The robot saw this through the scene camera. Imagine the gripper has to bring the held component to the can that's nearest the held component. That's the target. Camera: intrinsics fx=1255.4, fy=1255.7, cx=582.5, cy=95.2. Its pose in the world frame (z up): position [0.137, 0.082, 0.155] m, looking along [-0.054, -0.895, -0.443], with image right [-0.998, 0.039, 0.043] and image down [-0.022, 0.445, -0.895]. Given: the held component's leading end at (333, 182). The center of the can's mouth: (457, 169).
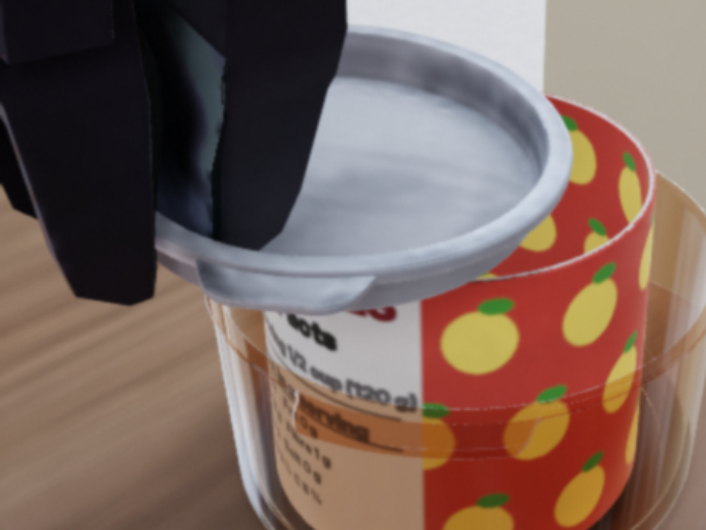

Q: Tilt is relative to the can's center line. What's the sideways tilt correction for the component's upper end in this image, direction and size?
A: Left, 4°

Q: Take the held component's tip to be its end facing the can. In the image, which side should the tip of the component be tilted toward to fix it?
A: Right

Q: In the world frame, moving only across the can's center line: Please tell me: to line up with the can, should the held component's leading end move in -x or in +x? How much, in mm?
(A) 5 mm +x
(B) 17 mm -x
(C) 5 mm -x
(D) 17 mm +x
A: B

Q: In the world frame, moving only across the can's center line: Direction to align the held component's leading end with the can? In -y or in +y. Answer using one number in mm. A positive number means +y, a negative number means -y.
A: -13

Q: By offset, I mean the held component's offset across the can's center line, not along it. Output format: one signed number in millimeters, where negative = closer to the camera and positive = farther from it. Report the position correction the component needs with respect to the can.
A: 12

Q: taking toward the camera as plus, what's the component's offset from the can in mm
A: +12 mm

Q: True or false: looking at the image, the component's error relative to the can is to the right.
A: False

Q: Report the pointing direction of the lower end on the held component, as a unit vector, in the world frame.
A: [0.07, -0.05, -1.00]

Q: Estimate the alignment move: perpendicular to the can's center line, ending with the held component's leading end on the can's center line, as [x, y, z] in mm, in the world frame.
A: [-17.1, -13.5, 0.0]

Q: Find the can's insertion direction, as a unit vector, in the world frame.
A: [0.00, 0.00, -1.00]

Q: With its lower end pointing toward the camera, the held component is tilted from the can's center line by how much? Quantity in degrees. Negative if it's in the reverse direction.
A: -3

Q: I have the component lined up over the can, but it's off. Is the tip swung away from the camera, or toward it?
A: Away from the camera.

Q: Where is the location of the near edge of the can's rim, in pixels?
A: (470, 280)

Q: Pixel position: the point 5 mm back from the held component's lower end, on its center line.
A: (334, 152)

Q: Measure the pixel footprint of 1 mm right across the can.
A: 6.5

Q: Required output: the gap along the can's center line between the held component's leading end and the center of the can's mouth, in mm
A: 5 mm

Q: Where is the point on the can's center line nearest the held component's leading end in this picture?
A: (457, 139)

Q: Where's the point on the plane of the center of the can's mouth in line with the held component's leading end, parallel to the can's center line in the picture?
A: (335, 213)
